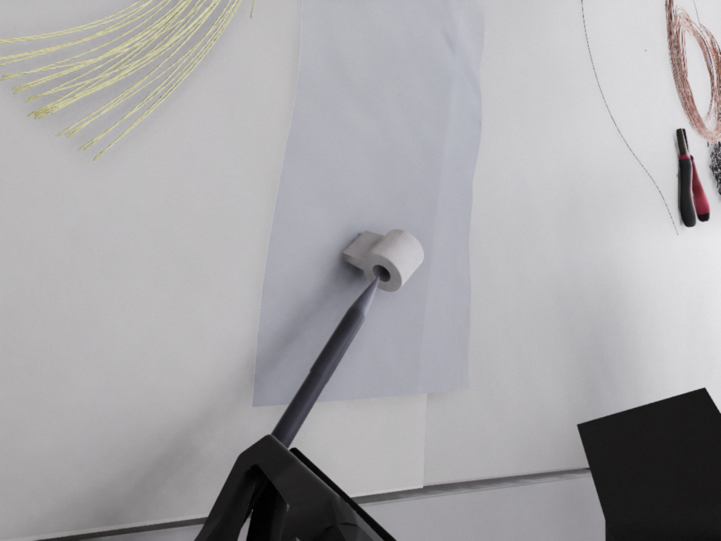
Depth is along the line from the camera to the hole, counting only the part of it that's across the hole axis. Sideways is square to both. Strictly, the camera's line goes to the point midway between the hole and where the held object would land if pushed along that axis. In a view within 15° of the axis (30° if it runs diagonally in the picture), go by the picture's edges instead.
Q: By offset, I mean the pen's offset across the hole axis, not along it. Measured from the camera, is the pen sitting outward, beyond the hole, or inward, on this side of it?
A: Outward

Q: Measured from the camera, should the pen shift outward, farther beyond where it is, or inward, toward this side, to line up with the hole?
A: Inward

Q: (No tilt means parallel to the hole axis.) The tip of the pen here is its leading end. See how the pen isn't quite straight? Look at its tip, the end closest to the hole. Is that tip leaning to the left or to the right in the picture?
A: Left

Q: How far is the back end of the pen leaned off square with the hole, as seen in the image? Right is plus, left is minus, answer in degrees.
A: 9°
